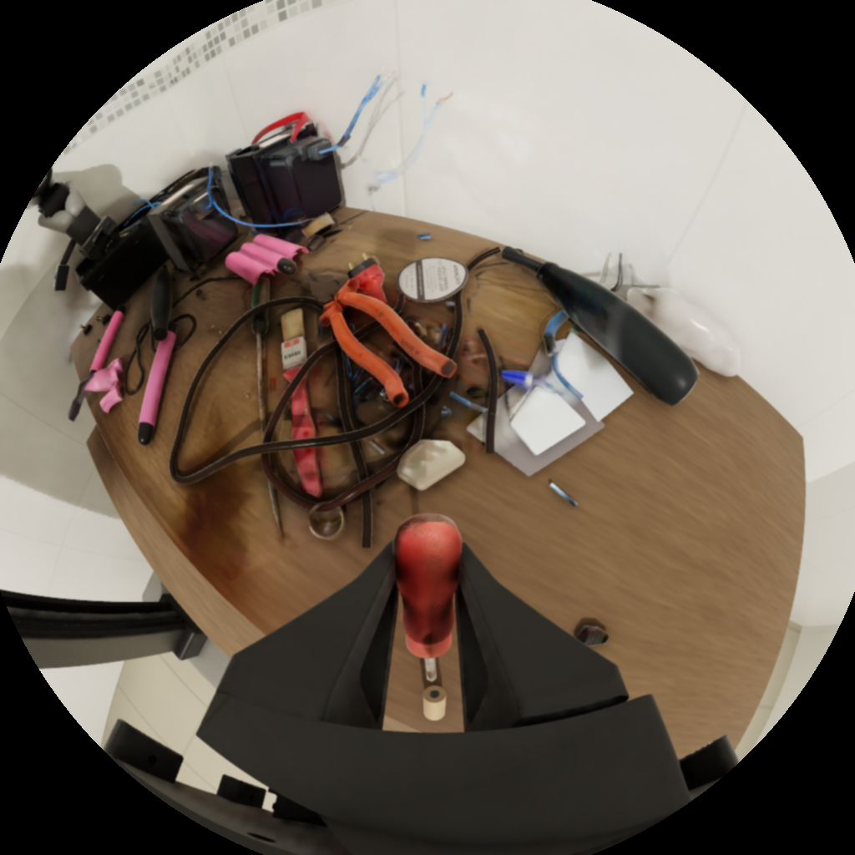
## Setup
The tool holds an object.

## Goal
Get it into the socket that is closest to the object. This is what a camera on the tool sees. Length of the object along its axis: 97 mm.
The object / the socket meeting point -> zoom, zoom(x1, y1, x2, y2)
zoom(380, 640, 480, 740)
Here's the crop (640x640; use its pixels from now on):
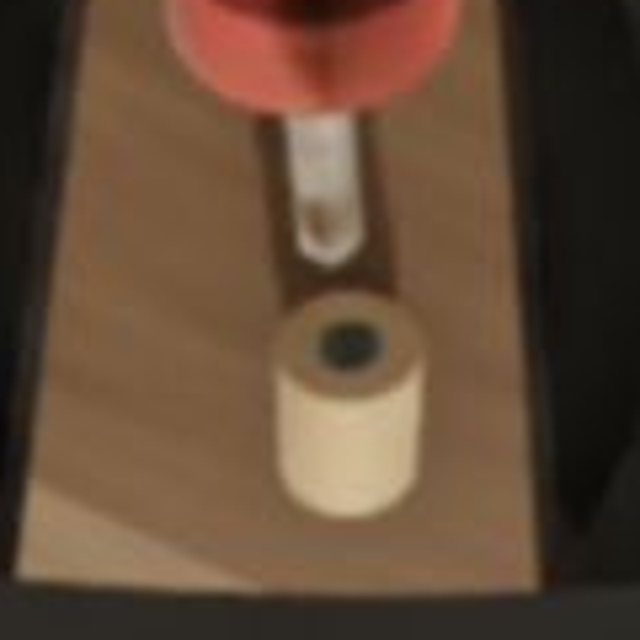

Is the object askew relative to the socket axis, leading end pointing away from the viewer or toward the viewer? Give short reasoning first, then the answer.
Leading end at [332, 256]
30 mm back along its center line: [327, 50]
If it were straight, that would be at [332, 27]
The difference has a component of 22.6 px toward the viewer
At about 10.88 px/mm, that's 22.6 / 10.88 = 2.1 mm
Its rear end leans asin(2.1 / 30) = 4° that way, so its leading end points away from the viewer
Answer: away

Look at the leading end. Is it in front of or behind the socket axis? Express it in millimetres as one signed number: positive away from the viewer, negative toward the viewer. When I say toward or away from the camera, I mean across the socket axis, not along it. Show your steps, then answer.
Leading end at [332, 256], socket at [349, 345]
Gap along the axis ≈ 23.9 mm
Pushed straight in, it lands at [332, 396]
Its miss has a component of 50.6 px toward the viewer
Scale that way ≈ 9.21 px/mm
Offset = 50.6 / 9.21 = 5.5 mm
Answer: -5.5

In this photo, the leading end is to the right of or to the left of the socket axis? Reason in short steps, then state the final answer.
Leading end at [332, 256], socket at [349, 345]
Gap along the axis ≈ 23.9 mm
Pushed straight in, it lands at [332, 396]
Its miss has a component of 16.9 px to the left
Scale that way ≈ 11.94 px/mm
Offset = 16.9 / 11.94 = 1.4 mm
Answer: left

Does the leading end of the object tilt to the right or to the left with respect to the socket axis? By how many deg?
1° right

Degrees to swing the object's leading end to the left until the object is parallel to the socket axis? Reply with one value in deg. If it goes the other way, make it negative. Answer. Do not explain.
1
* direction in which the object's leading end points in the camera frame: [0.02, 0.97, 0.26]
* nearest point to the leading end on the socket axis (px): [351, 202]
